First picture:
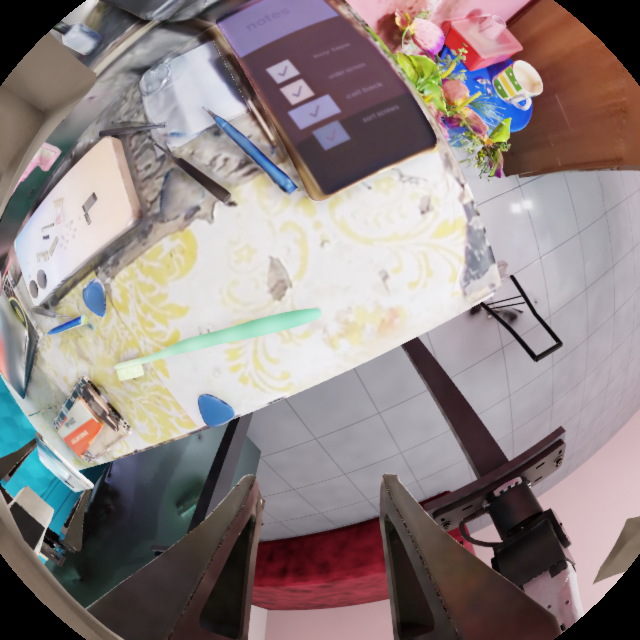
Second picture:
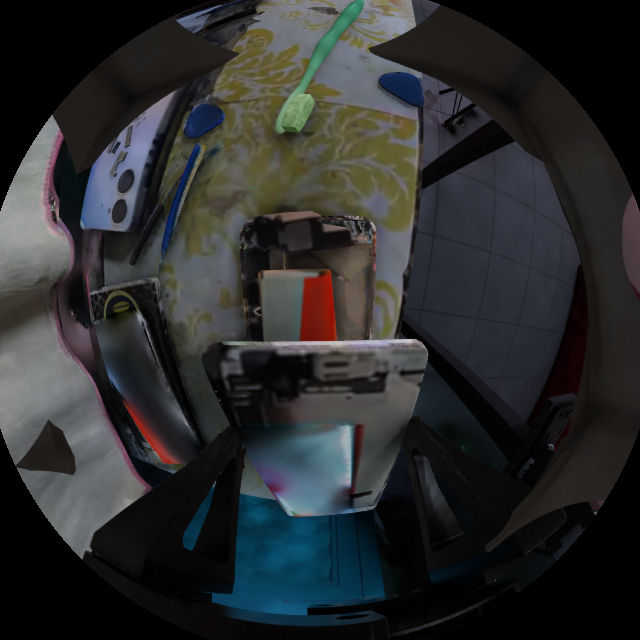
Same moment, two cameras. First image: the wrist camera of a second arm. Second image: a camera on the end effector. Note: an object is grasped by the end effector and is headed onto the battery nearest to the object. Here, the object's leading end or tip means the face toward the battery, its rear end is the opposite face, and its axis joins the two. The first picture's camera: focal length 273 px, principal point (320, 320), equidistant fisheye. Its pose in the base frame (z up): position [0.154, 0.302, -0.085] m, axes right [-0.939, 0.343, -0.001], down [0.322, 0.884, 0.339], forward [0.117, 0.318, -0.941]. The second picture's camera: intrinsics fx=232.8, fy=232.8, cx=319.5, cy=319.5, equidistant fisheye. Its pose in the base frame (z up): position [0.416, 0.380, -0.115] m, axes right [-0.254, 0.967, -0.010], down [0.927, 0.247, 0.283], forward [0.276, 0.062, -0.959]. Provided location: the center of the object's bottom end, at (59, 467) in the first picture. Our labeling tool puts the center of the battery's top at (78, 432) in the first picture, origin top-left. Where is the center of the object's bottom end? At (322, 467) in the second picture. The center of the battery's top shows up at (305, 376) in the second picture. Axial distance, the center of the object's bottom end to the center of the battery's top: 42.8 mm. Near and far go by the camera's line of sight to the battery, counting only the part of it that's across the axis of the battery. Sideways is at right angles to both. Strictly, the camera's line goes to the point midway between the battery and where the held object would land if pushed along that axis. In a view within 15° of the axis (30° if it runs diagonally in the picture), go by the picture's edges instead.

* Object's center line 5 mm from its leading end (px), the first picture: (57, 470)
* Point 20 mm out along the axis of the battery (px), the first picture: (69, 442)
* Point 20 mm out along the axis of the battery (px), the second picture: (303, 394)
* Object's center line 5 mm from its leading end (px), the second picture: (323, 475)
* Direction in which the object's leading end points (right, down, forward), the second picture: [-0.05, -0.42, 0.91]
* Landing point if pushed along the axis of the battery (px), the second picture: (322, 418)
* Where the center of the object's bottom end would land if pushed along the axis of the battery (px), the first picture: (77, 445)
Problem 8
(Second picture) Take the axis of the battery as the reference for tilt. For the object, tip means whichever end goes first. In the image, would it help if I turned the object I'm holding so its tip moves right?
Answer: Yes
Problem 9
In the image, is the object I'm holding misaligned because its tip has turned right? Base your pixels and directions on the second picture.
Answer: No
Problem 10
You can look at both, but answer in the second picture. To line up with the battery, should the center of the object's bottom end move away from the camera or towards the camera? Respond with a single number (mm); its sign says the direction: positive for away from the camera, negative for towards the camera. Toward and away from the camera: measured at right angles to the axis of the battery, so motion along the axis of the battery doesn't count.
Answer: -33.2
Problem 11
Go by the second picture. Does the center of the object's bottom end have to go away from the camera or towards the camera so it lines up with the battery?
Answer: Towards
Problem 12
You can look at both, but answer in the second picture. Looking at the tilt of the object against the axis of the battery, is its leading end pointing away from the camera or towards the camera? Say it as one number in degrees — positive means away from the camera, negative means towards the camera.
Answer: -8
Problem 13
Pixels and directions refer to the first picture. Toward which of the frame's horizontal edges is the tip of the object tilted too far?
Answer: Toward the top edge
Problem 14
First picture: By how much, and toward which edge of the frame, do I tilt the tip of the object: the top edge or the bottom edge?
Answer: 4° toward the bottom edge
